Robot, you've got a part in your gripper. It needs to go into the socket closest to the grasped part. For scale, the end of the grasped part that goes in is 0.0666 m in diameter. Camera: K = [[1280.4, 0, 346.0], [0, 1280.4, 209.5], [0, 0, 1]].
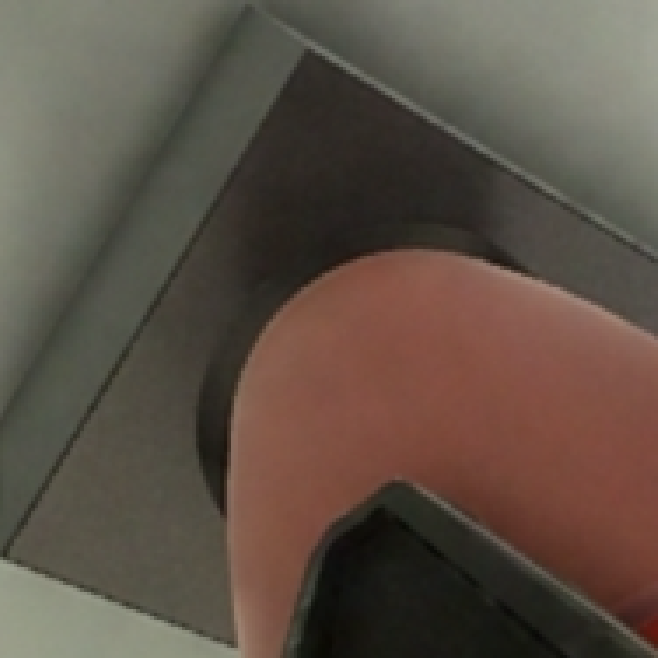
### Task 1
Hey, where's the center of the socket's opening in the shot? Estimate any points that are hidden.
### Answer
(391, 409)
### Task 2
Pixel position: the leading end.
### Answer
(394, 400)
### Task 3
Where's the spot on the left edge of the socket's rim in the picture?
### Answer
(195, 434)
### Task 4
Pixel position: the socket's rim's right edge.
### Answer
(572, 387)
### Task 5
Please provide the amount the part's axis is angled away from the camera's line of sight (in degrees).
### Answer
31.7°
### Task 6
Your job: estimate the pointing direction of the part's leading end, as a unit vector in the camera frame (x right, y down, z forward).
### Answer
[-0.26, -0.30, 0.92]
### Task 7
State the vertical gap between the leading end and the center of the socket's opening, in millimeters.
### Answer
21 mm
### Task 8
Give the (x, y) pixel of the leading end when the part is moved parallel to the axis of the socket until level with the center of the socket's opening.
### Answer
(359, 351)
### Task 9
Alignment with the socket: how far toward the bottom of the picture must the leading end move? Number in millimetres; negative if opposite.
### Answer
12
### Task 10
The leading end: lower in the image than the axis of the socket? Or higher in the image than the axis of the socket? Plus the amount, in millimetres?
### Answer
higher, 12 mm
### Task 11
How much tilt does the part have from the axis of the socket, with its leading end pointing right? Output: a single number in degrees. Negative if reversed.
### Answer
0.0
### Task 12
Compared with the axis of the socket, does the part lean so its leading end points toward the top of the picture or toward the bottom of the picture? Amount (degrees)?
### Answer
up, 0.8°
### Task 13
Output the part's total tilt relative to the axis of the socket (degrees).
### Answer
0.8°
